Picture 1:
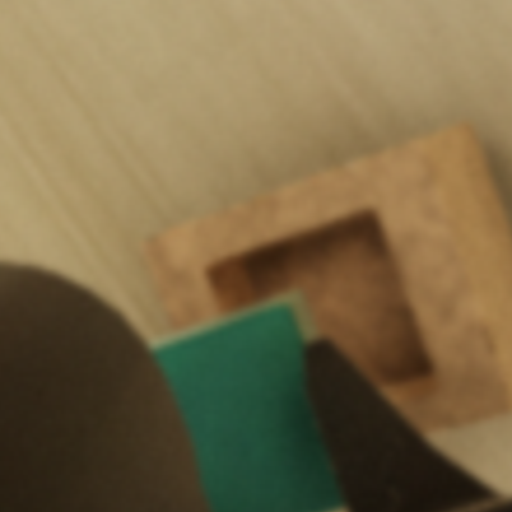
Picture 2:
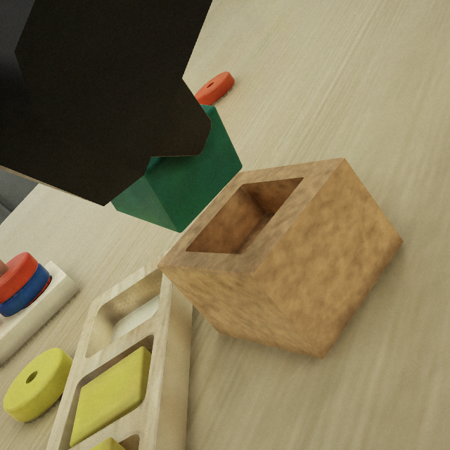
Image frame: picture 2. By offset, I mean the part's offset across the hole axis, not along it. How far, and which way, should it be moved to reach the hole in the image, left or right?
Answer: 11 mm right
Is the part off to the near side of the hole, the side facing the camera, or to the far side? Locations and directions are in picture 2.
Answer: far
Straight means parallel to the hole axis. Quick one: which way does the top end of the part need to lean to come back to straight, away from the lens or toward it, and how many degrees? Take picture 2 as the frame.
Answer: Away from the lens, 17°
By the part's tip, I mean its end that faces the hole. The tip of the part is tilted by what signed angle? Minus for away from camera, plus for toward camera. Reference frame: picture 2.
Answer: -17°
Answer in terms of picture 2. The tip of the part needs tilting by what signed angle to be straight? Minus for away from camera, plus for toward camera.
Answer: +17°
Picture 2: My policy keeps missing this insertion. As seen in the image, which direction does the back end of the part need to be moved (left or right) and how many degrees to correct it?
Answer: Left, 10 degrees
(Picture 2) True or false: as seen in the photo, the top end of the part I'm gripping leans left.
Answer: False
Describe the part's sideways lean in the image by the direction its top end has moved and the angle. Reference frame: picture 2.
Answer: Right, 10°
